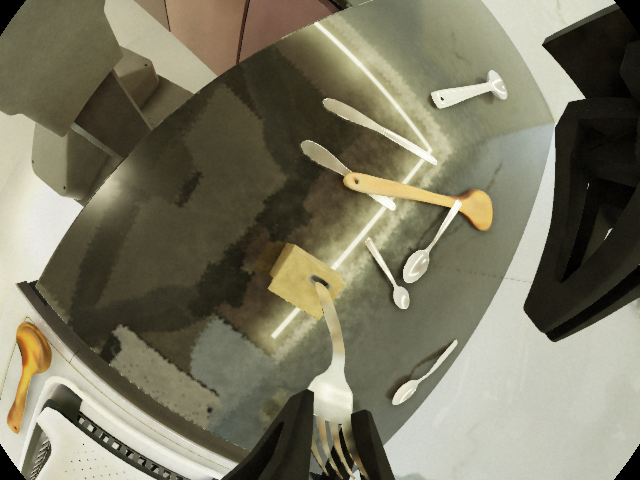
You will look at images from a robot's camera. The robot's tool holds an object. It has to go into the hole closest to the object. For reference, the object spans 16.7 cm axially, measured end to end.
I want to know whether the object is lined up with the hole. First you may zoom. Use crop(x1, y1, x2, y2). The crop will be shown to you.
crop(270, 230, 370, 330)
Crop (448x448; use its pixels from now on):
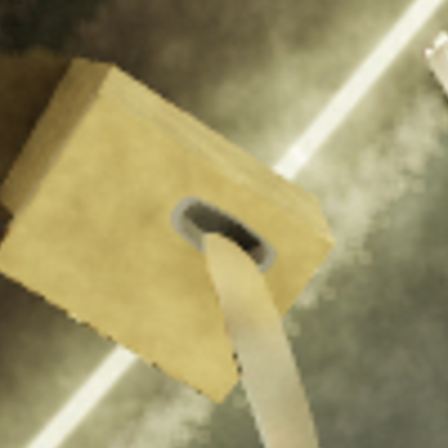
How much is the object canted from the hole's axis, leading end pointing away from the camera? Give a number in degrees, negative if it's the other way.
-4
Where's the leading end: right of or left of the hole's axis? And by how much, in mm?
Right, 0.5 mm
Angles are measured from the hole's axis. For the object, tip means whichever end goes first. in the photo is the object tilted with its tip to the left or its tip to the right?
left
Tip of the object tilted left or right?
Left
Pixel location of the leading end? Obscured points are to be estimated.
[226, 240]
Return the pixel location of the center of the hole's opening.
[223, 237]
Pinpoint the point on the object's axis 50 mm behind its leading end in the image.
[248, 359]
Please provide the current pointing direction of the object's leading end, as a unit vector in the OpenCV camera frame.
[-0.06, -0.19, 0.98]
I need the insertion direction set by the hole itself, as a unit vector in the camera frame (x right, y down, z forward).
[-0.03, -0.13, 0.99]
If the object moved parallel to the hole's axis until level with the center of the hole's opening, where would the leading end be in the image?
[226, 237]
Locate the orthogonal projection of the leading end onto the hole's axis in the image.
[223, 240]
